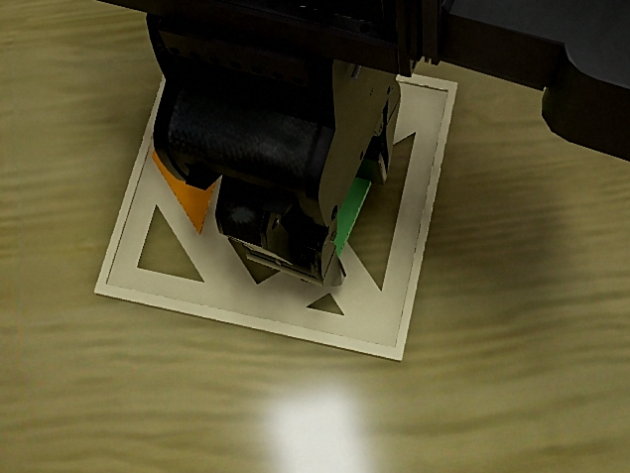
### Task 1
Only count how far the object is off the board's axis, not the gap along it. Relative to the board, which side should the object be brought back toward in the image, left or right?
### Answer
Left
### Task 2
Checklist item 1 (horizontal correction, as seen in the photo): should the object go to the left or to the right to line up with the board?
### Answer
Left
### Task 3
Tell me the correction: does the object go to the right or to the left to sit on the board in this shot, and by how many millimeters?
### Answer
To the left, 9.5 millimeters
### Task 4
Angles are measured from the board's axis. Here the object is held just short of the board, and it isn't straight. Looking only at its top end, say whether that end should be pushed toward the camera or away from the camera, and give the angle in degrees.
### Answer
Toward the camera, 6°
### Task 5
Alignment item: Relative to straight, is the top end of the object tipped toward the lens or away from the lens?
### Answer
The top end is tipped 6° away from the lens.
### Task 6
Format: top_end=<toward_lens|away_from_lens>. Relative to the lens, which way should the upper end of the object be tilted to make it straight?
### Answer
top_end=toward_lens
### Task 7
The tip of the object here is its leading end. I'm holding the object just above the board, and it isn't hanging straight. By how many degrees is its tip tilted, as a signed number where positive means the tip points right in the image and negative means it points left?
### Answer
10°
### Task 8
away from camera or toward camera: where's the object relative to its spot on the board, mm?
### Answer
toward camera, 16.2 mm
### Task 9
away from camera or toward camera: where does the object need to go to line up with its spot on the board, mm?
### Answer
away from camera, 16.2 mm
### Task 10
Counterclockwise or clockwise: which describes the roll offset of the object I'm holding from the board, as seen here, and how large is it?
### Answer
Clockwise, 9°.
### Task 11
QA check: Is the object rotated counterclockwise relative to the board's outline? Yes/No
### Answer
No
